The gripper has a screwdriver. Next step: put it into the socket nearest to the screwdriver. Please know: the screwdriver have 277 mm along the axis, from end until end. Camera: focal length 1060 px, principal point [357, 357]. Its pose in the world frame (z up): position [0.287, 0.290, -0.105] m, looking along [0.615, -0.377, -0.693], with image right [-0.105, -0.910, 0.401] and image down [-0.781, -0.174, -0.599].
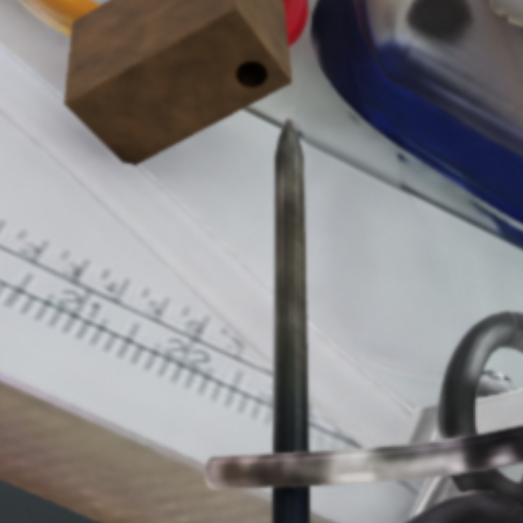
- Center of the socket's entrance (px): [251, 74]
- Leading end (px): [289, 120]
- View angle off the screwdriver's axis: 41°
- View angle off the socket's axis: 37°
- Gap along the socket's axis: 21.3 mm
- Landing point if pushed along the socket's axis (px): [283, 62]
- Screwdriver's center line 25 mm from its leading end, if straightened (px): [296, 198]

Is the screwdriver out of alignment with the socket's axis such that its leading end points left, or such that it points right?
Right

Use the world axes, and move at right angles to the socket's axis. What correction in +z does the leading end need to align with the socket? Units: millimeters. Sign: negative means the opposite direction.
-5.6

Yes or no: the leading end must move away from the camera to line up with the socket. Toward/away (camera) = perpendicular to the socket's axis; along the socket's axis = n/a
Yes

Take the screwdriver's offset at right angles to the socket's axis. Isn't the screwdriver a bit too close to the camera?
Yes

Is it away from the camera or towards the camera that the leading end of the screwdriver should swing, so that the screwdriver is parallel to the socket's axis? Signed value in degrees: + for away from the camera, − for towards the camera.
2

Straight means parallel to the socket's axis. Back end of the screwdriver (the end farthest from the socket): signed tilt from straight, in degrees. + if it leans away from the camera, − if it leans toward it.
2°

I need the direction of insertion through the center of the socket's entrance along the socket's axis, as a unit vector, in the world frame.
[1.00, 0.00, 0.00]

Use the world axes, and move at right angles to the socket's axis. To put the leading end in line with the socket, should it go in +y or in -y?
+y

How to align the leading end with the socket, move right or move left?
Left

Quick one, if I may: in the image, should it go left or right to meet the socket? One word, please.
left
